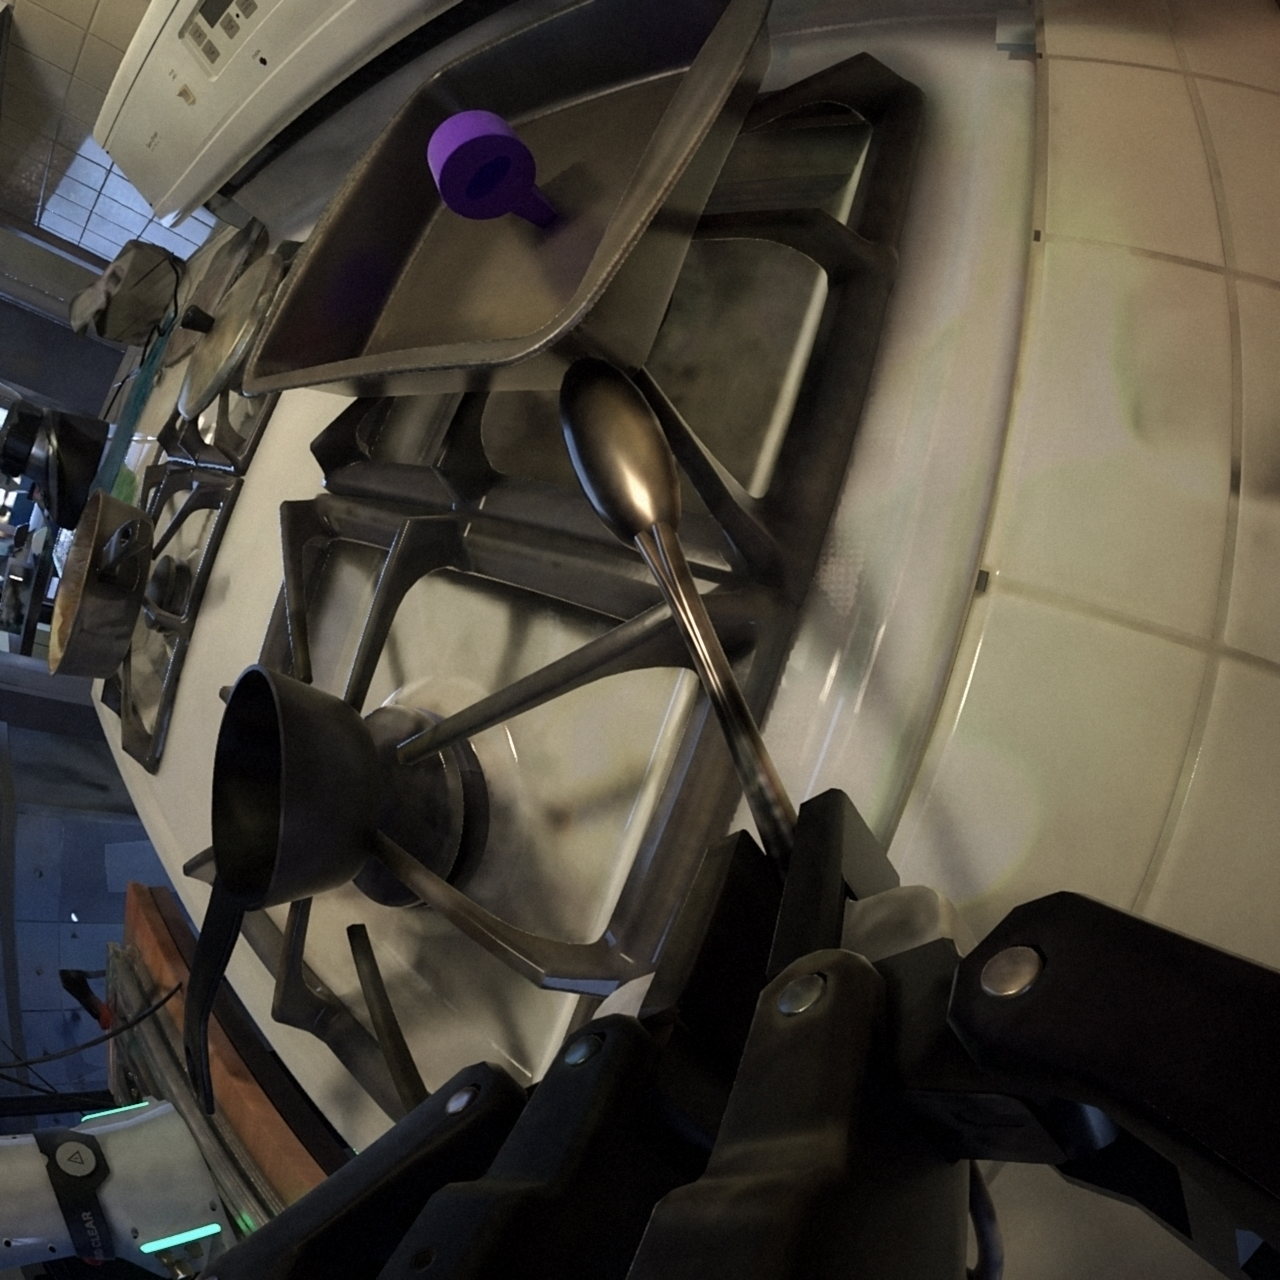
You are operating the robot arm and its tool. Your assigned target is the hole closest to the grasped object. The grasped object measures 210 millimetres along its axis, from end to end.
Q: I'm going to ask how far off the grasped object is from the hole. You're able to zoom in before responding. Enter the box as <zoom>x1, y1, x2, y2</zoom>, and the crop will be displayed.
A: <zoom>150, 0, 840, 690</zoom>
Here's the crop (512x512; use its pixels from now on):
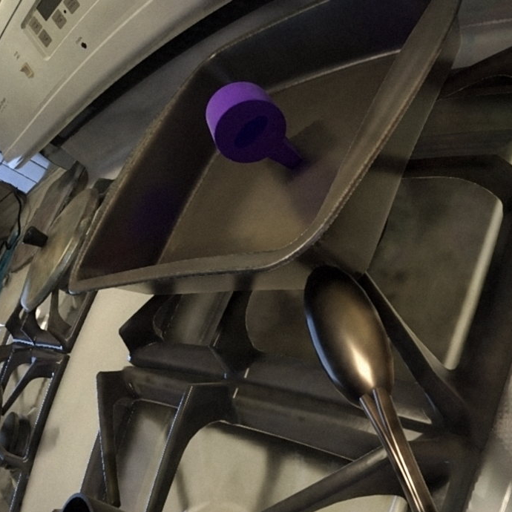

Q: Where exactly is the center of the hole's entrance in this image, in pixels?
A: [250, 132]

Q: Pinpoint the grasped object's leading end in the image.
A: [314, 269]

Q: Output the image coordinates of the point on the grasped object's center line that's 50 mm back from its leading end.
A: [369, 382]

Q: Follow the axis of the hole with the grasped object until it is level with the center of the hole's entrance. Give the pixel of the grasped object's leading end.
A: [245, 135]

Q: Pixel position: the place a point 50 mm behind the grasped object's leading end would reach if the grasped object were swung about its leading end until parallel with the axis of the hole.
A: [370, 382]

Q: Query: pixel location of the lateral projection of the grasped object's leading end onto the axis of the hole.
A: [323, 264]

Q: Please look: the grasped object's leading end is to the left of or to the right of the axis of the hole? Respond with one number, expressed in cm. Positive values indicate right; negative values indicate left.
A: -0.32

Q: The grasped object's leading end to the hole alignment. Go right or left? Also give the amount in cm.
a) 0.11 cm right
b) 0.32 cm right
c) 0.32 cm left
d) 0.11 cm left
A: b

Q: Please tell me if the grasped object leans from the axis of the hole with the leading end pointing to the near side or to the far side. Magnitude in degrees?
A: 0 degrees
